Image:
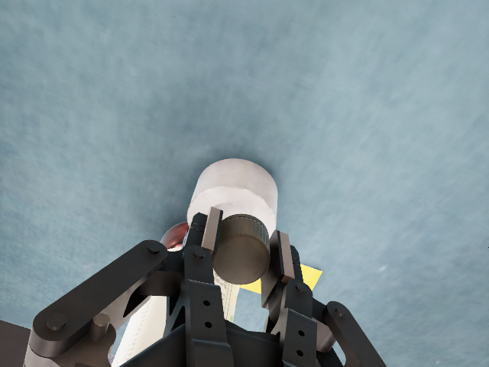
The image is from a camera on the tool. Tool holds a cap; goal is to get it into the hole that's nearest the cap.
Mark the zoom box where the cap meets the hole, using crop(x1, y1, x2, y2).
crop(160, 140, 330, 310)
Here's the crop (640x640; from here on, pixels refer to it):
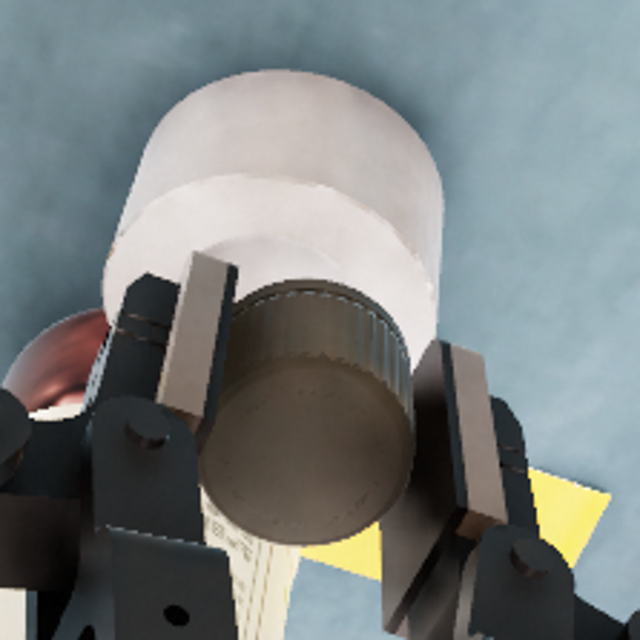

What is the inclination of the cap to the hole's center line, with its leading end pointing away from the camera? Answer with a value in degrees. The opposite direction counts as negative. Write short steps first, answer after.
Leading end at [306, 374]
10 mm back along its center line: [304, 415]
If it were straight, that would be at [298, 425]
The difference has a component of 9.9 px nearer to the camera
At about 5.34 px/mm, that's 9.9 / 5.34 = 1.9 mm
Its tail end leans asin(1.9 / 10) = 11° that way, so its leading end points further from the camera
Answer: 11

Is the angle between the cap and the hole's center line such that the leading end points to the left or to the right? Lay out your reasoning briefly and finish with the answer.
Leading end at [306, 374]
10 mm back along its center line: [304, 415]
If it were straight, that would be at [298, 425]
The difference has a component of 4.8 px to the right
At about 7.44 px/mm, that's 4.8 / 7.44 = 0.6 mm
Its tail end leans asin(0.6 / 10) = 3° that way, so its leading end points to the left
Answer: Left

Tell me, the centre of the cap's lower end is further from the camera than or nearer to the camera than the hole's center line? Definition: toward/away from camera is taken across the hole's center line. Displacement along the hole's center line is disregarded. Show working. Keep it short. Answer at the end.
Leading end at [306, 374], hole at [267, 313]
Gap along the axis ≈ 31.1 mm
Pushed straight in, it lands at [328, 237]
Its miss has a component of 85.7 px nearer to the camera
Scale that way ≈ 4.81 px/mm
Offset = 85.7 / 4.81 = 17.8 mm
Answer: Nearer

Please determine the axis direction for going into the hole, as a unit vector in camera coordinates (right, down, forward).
[0.10, -0.57, 0.81]
